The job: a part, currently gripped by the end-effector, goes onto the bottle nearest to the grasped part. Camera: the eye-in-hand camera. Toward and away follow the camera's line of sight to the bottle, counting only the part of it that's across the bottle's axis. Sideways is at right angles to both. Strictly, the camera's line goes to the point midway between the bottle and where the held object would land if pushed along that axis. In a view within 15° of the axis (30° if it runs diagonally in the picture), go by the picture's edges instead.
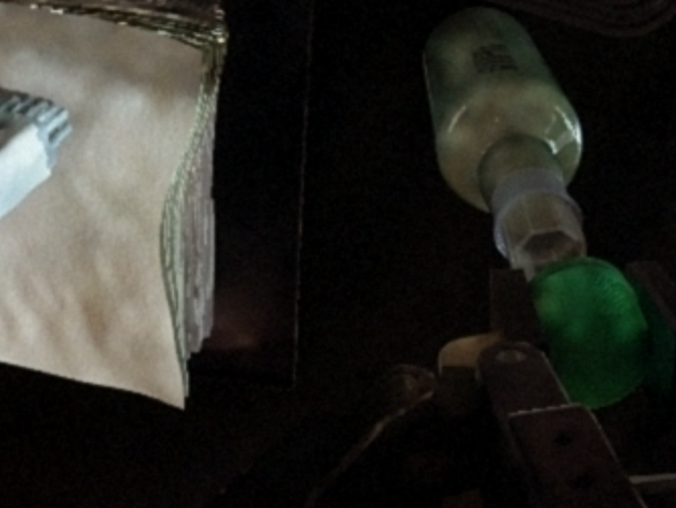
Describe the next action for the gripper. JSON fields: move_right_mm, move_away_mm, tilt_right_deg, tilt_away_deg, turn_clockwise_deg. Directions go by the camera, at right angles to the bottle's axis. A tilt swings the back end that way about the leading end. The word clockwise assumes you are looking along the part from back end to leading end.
{"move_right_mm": -2.2, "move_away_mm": 5.9, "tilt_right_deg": 1, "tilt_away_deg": 3, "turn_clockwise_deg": 0}
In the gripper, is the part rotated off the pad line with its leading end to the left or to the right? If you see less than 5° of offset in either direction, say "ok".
ok
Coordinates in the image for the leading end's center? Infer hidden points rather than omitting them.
(574, 305)
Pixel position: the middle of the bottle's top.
(549, 260)
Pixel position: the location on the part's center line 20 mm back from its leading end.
(593, 361)
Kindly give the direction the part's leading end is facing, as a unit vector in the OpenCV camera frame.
[-0.02, -0.44, 0.90]
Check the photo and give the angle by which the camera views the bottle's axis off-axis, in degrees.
36°
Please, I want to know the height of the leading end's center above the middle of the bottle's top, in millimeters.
27 mm
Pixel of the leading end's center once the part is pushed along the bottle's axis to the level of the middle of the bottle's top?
(551, 239)
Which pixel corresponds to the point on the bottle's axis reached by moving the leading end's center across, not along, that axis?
(572, 327)
